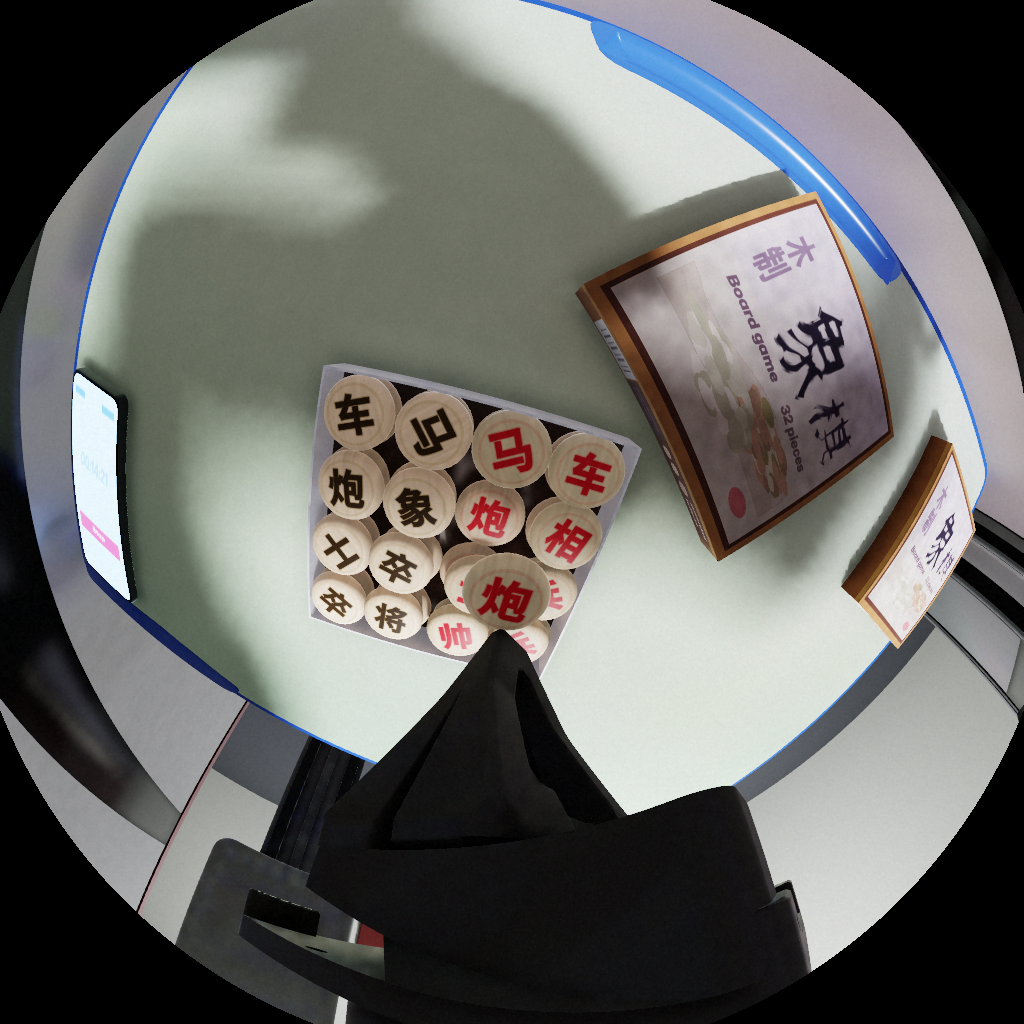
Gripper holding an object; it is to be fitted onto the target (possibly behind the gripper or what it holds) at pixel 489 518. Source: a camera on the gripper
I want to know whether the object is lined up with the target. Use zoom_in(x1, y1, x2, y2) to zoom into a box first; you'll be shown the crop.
zoom_in(390, 450, 590, 650)
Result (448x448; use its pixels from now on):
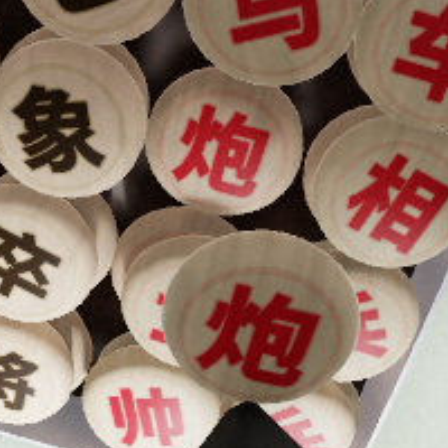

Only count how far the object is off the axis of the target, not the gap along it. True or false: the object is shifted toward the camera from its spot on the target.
False

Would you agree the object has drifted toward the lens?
No

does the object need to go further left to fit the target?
yes

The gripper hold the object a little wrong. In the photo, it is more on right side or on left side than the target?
Right side
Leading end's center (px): (261,303)
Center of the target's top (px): (222,152)
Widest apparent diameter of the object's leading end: 180 px
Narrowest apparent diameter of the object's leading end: 148 px
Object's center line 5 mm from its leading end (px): (260,324)
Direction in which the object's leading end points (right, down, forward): [0.02, -0.39, 0.92]
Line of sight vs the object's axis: 34°
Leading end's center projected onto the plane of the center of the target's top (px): (267,205)
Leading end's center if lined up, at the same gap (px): (206,242)
